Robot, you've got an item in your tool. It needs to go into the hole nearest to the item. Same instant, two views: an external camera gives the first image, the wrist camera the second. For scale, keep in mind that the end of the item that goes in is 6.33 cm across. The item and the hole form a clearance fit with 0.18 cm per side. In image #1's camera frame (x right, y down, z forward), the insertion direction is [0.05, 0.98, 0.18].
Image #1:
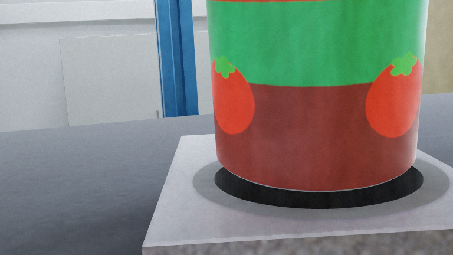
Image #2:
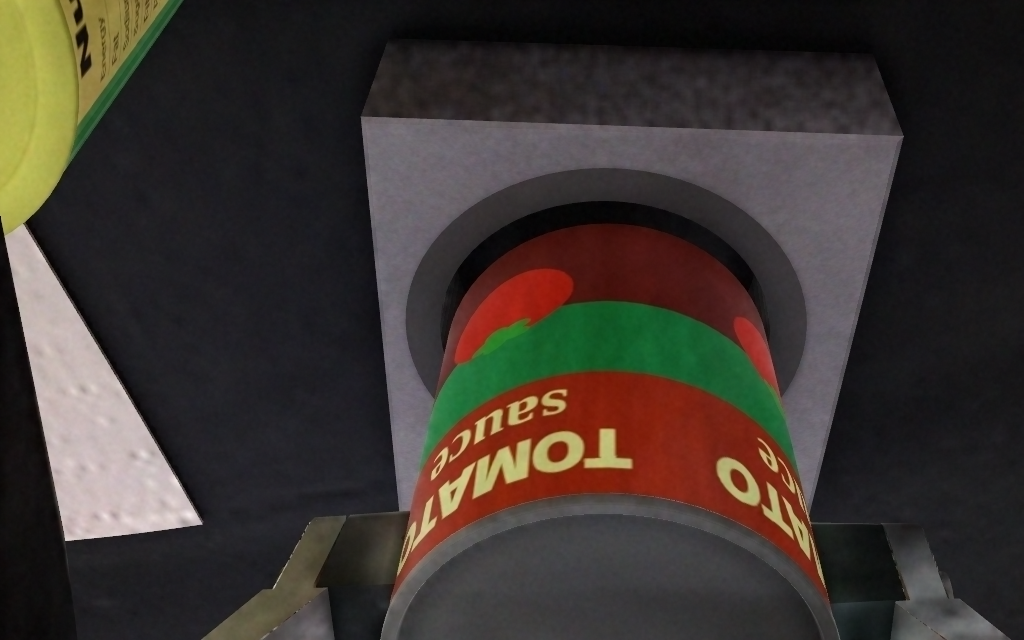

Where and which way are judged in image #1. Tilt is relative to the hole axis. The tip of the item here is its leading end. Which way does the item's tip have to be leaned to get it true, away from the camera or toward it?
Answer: Toward
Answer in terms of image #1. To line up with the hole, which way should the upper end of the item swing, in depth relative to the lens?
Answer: Away from the lens
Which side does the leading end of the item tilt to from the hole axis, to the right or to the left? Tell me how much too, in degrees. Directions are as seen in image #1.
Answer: left, 1 degree
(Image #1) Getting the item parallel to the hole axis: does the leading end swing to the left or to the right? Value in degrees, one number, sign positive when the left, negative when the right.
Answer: -1
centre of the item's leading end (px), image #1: (312, 148)
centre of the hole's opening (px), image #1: (314, 173)
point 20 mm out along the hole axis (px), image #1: (313, 113)
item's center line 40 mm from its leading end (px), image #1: (313, 25)
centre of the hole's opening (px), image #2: (603, 338)
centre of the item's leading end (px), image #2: (605, 366)
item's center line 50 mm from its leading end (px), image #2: (606, 536)
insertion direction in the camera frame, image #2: [0.07, -0.63, 0.77]
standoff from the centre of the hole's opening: 8.4 mm
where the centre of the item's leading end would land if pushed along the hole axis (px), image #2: (605, 338)
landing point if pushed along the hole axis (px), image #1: (312, 173)
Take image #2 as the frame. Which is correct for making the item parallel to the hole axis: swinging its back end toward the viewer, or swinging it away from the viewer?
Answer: away
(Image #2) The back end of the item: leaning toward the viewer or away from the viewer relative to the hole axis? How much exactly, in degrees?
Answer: toward, 9 degrees
